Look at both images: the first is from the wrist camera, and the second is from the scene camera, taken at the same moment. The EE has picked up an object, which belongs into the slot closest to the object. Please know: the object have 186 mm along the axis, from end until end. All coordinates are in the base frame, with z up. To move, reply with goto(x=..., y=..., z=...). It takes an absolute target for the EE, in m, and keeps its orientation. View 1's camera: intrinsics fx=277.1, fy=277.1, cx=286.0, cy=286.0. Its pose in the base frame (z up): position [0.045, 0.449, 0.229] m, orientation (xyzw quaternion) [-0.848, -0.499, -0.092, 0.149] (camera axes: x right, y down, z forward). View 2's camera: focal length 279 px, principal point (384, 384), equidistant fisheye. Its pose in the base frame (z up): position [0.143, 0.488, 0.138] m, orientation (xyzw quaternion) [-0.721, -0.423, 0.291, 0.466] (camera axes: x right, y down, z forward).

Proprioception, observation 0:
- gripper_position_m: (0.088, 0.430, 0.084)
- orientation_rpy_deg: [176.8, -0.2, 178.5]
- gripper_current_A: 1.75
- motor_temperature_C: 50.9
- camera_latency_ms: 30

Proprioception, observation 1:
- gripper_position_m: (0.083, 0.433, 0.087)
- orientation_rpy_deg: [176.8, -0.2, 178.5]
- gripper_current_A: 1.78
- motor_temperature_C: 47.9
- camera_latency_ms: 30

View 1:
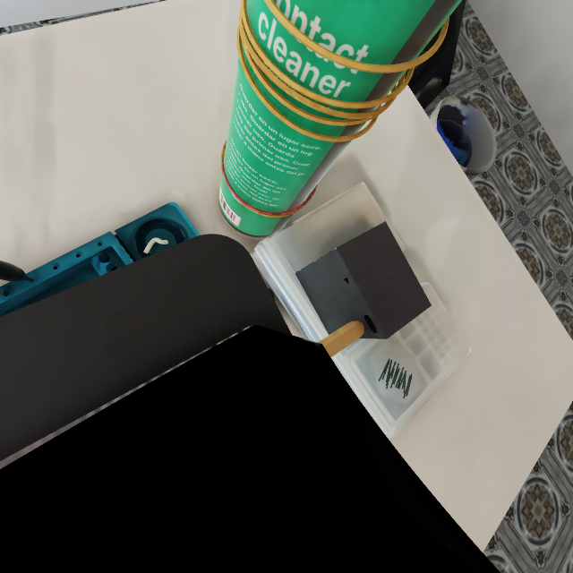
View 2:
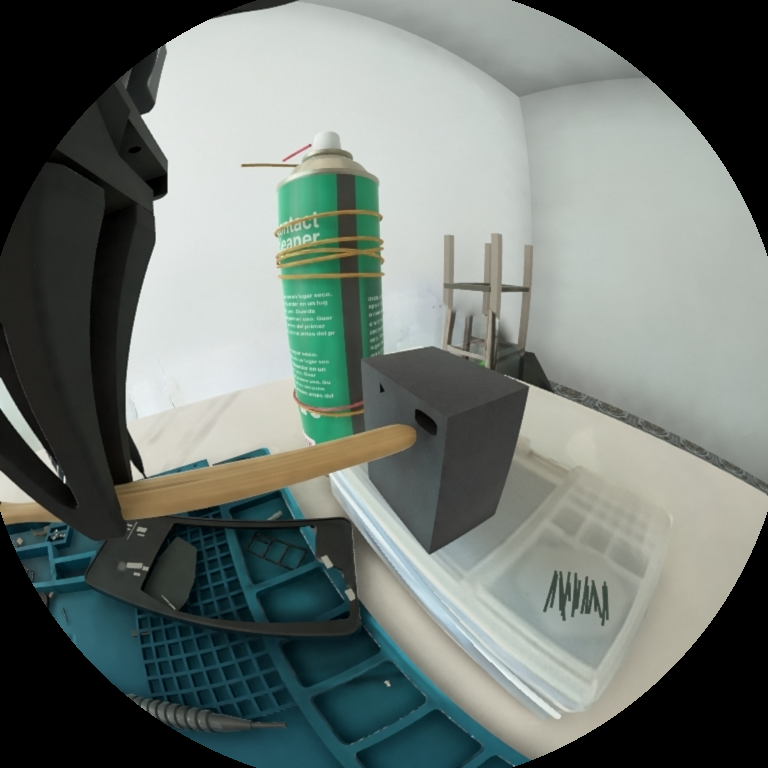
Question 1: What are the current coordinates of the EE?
(0.083, 0.433, 0.087)

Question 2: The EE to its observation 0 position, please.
goto(x=0.088, y=0.430, z=0.084)

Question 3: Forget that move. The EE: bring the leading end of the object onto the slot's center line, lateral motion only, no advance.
goto(x=0.084, y=0.433, z=0.090)
